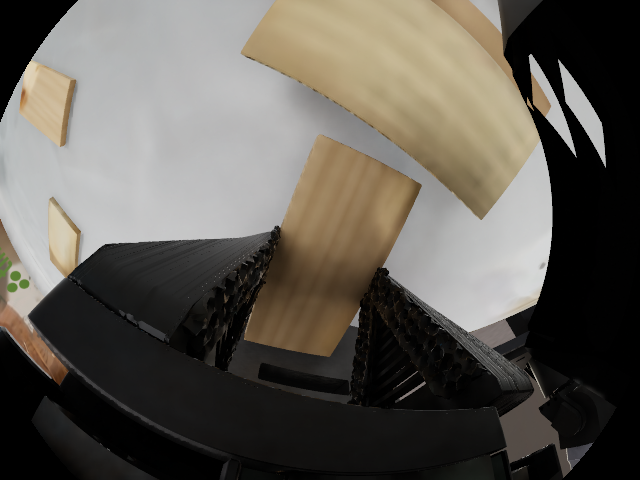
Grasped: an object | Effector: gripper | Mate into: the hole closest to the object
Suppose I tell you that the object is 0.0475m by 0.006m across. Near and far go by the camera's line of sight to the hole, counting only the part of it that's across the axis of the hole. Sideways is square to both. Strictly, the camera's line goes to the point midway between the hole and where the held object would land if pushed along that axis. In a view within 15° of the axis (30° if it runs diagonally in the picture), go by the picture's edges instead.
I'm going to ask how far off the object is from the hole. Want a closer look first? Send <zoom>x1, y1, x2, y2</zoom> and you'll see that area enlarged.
<zoom>160, 150, 490, 480</zoom>
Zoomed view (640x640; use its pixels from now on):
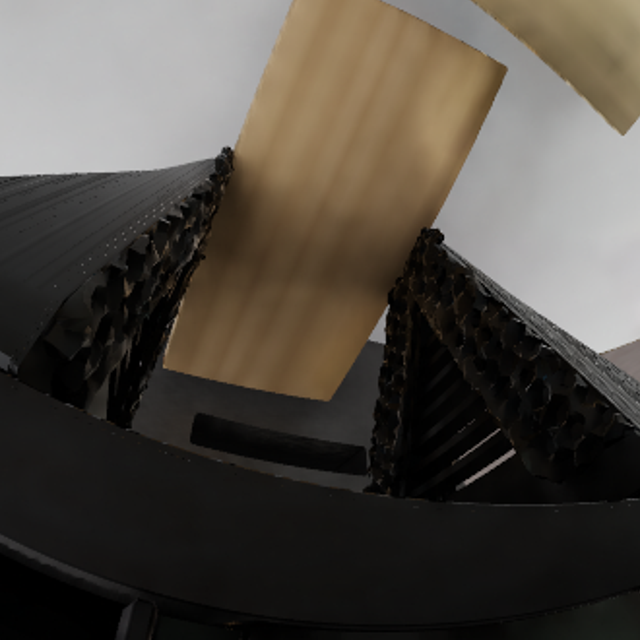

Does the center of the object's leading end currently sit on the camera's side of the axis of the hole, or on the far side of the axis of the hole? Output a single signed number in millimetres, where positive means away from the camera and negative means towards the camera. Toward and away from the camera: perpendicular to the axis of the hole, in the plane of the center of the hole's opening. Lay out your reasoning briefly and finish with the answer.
Leading end at [248, 381], hole at [283, 448]
Gap along the axis ≈ 9.4 mm
Pushed straight in, it lands at [239, 396]
Its miss has a component of 16.3 px away from the camera
Scale that way ≈ 2.95 px/mm
Offset = 16.3 / 2.95 = 5.5 mm
Answer: +5.5

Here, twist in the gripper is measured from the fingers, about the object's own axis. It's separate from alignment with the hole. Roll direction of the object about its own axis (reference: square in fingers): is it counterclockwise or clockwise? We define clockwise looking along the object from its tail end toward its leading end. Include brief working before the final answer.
Across its leading end, its midline runs from [162, 360] to [327, 395]
Square in the fingers, that would run from [165, 351] to [329, 404]
So it's rolled about 9° counterclockwise
Answer: counterclockwise

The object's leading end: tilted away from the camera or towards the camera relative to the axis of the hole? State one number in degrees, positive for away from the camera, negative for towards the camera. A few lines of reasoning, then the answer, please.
Leading end at [248, 381]
50 mm back along its center line: [321, 227]
If it were straight, that would be at [322, 258]
The difference has a component of 29.7 px away from the camera
At about 2.87 px/mm, that's 29.7 / 2.87 = 10.3 mm
Its tail end leans asin(10.3 / 50) = 12° that way, so its leading end points towards the camera
Answer: -12

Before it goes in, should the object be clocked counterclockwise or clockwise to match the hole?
clockwise

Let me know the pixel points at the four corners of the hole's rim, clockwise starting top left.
[195, 411], [366, 446], [367, 476], [189, 443]

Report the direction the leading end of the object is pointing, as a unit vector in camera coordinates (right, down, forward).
[-0.38, 0.88, 0.28]
